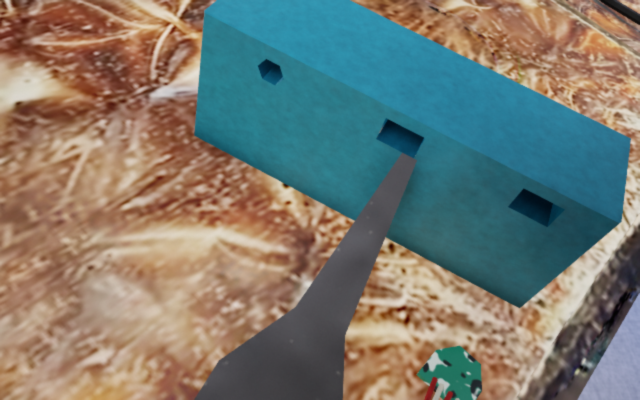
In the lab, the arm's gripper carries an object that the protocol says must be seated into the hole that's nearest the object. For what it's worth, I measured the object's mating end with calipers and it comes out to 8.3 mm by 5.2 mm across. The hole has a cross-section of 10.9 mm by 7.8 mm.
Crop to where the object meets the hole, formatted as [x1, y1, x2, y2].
[340, 90, 470, 220]
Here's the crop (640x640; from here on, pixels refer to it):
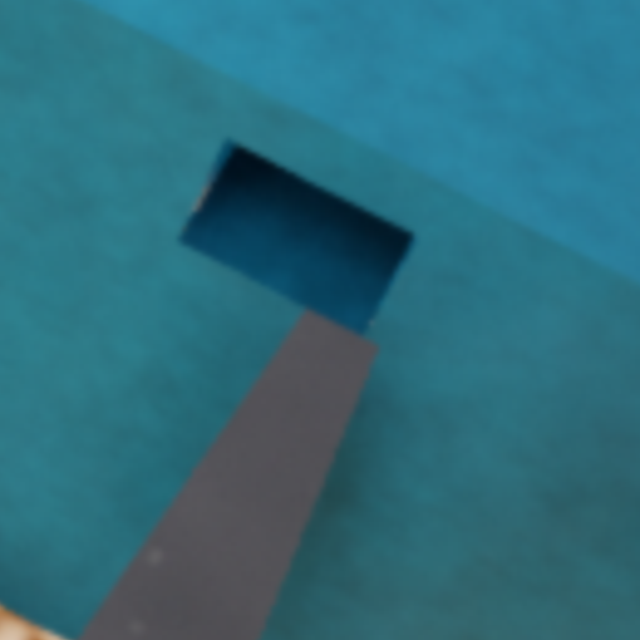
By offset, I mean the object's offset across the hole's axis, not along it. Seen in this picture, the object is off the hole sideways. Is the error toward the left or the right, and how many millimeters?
Toward the right, 4.2 mm
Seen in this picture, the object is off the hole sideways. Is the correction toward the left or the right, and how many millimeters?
Toward the left, 4.2 mm
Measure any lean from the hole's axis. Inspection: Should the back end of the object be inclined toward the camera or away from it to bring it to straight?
The back end should be inclined 5° toward the camera.
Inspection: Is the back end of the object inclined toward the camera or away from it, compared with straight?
The back end is inclined 5° away from the camera.
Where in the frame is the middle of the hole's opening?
[295, 239]
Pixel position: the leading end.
[326, 358]
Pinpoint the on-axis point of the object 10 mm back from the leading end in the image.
[250, 499]
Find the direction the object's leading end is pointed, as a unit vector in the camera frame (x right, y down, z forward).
[0.45, -0.71, 0.55]
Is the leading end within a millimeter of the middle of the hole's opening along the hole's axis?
No
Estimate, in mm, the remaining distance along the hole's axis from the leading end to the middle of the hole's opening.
7.0 mm
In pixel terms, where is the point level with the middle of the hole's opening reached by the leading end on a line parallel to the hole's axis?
[370, 273]
